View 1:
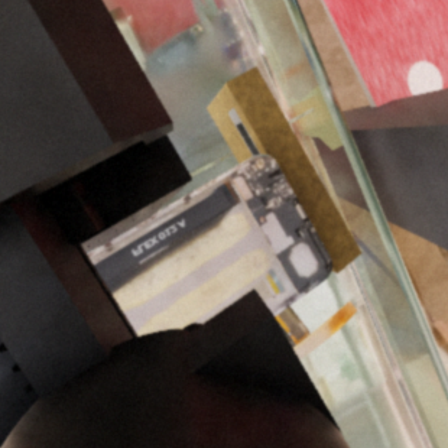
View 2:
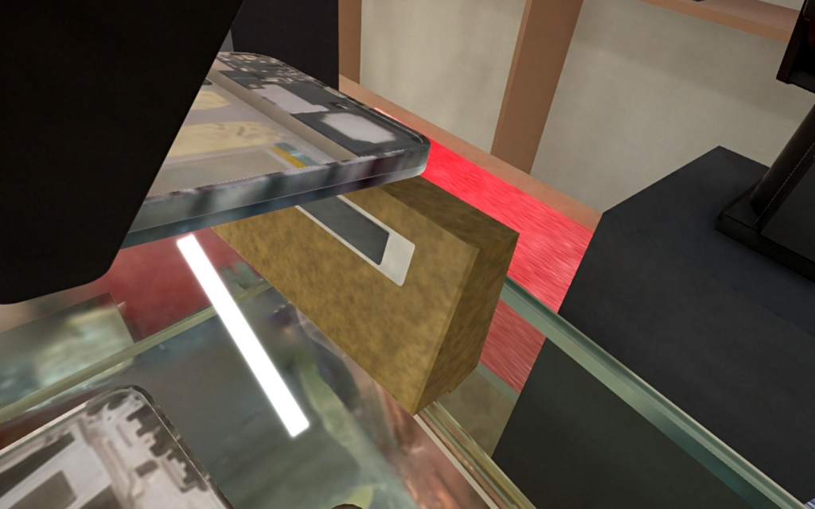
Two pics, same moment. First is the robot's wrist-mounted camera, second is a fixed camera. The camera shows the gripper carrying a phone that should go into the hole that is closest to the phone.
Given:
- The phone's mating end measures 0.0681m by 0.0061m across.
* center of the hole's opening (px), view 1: [270, 178]
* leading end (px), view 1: [302, 209]
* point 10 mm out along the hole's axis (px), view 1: [256, 188]
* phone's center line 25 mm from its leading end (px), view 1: [258, 238]
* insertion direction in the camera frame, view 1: [0.81, -0.51, 0.29]
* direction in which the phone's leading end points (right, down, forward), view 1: [0.84, -0.50, 0.21]
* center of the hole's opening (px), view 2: [302, 190]
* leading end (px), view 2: [341, 104]
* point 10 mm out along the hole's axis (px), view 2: [274, 194]
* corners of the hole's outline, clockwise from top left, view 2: [239, 129], [389, 232], [380, 266], [236, 158]
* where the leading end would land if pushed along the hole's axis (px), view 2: [356, 104]
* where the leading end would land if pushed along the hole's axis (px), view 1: [310, 204]
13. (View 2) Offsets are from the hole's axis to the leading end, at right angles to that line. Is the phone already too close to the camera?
Yes
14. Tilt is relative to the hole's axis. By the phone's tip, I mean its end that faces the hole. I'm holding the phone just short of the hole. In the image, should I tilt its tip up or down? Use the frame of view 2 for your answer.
Down
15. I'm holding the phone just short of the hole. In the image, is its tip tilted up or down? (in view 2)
Up
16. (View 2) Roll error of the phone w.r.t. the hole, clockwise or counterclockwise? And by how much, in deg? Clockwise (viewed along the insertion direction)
0°
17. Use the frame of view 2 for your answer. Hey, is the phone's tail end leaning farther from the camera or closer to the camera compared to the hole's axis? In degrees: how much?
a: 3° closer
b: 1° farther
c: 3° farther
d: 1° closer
c
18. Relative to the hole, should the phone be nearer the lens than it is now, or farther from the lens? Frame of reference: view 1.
Farther
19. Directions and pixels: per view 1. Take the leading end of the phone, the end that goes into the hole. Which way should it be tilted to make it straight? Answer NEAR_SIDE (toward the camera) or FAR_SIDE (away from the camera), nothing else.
FAR_SIDE
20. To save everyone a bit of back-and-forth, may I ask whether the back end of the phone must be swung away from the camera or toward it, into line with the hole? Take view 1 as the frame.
Toward
